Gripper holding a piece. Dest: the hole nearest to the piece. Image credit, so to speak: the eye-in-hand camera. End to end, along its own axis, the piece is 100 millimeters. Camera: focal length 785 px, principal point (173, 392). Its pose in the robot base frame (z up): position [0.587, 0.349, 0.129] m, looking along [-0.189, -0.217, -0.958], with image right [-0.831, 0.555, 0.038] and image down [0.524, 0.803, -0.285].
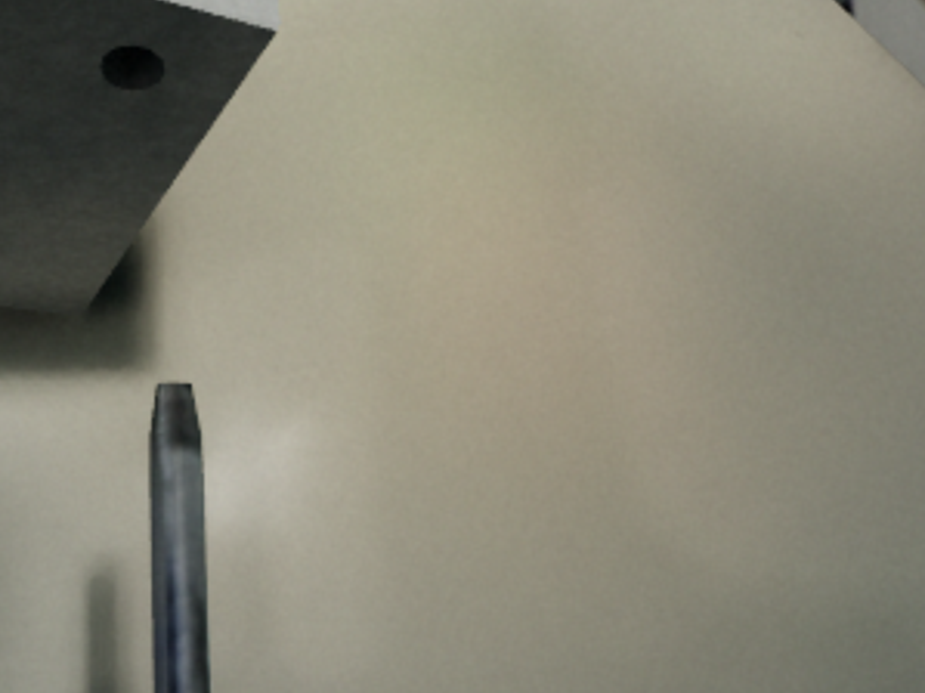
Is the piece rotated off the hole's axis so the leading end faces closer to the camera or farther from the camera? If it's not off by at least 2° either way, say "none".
Closer
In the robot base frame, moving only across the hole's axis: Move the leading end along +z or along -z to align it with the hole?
+z
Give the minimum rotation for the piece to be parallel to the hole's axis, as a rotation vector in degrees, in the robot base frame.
[3, -2, 0]
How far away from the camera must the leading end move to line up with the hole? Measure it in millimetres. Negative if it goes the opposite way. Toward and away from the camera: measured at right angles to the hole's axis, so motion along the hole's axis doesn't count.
-8.0
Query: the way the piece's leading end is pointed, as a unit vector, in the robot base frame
[-0.54, -0.84, 0.05]
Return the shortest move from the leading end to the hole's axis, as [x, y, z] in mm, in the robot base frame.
[3.3, -2.1, 7.9]
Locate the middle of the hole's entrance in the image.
(132, 68)
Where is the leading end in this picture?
(174, 383)
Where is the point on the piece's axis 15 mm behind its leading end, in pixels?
(176, 541)
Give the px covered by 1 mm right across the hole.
10.2
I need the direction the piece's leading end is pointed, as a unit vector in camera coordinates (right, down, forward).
[-0.01, -0.97, 0.23]
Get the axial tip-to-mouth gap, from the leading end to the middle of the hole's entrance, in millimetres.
29.8
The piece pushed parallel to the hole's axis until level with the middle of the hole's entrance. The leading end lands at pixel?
(170, 119)
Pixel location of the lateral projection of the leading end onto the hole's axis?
(132, 357)
